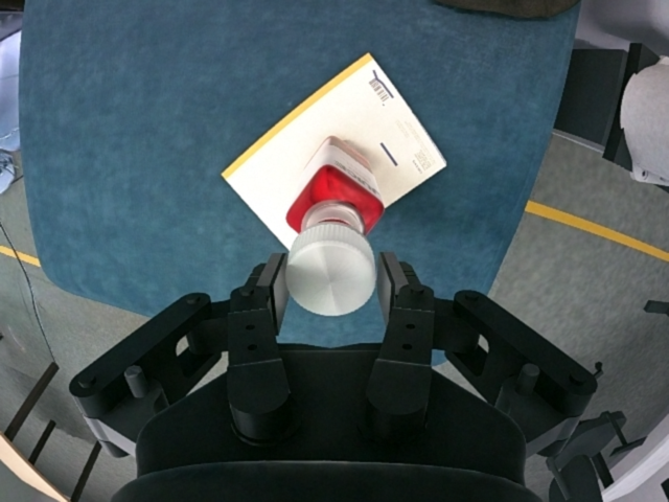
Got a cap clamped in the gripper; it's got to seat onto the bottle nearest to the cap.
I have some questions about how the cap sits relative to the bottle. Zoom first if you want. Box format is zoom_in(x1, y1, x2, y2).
zoom_in(230, 110, 420, 300)
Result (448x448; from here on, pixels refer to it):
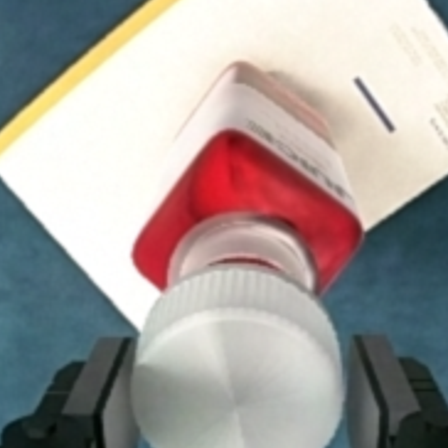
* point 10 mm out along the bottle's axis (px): (241, 337)
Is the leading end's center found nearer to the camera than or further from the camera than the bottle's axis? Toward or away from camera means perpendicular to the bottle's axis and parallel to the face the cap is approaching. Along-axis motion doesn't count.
nearer
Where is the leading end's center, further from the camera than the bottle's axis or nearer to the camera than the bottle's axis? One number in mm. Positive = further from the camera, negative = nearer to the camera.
-8.6
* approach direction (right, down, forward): [0.01, -0.47, 0.88]
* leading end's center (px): (239, 352)
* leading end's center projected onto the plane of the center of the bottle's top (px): (241, 286)
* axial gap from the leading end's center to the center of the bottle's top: 32.1 mm
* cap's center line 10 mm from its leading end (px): (238, 379)
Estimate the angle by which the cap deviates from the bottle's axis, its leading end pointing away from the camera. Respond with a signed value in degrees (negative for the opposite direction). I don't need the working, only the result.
-2
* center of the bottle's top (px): (241, 318)
